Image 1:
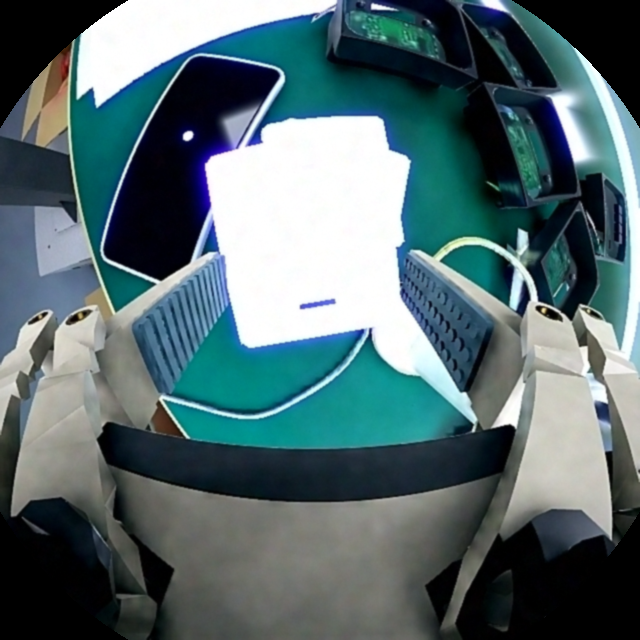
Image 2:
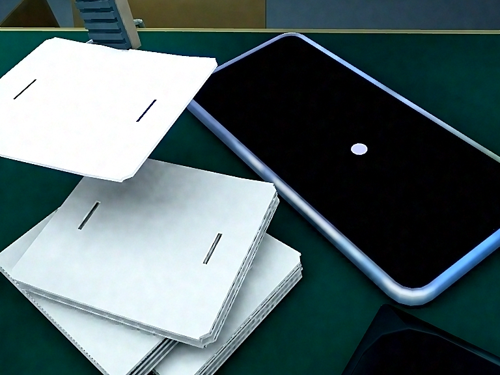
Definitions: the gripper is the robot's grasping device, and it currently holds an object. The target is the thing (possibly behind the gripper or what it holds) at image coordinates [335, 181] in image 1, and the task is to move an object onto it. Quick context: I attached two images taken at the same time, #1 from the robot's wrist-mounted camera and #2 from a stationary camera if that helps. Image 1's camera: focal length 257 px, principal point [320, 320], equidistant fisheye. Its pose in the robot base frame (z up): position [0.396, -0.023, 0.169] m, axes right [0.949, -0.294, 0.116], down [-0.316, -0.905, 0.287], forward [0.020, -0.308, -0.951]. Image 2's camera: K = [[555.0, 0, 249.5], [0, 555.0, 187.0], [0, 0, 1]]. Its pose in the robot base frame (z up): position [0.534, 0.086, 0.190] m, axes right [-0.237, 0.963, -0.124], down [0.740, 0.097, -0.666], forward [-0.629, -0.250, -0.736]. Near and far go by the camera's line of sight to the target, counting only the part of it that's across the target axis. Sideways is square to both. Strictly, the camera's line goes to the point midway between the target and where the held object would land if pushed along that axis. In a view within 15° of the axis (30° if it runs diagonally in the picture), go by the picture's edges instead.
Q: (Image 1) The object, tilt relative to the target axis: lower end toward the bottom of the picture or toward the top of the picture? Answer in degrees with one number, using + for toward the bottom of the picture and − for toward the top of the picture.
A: -1
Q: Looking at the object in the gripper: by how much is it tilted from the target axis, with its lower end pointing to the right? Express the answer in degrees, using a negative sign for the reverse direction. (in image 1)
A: 3
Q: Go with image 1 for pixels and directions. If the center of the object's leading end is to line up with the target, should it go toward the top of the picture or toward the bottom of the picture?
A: Up
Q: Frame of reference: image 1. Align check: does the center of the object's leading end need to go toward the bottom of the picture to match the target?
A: No
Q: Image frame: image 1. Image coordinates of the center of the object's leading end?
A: [306, 236]
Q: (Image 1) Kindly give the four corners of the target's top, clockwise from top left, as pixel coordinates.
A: [260, 125], [382, 115], [405, 246], [283, 264]
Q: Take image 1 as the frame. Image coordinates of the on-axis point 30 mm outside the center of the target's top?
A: [348, 164]
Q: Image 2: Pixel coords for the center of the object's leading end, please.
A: [83, 101]
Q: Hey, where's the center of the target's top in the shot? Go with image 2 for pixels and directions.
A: [147, 229]
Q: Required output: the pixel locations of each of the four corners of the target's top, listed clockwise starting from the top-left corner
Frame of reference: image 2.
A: [105, 147], [280, 184], [205, 343], [5, 277]
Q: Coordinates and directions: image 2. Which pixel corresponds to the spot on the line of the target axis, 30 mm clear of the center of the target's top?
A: [123, 172]
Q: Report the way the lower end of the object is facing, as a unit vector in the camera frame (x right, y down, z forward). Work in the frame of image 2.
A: [0.10, 0.71, 0.70]
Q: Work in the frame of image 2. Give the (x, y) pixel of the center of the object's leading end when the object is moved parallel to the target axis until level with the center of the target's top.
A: [115, 172]
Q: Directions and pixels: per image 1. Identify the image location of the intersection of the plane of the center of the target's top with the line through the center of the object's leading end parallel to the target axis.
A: [301, 238]
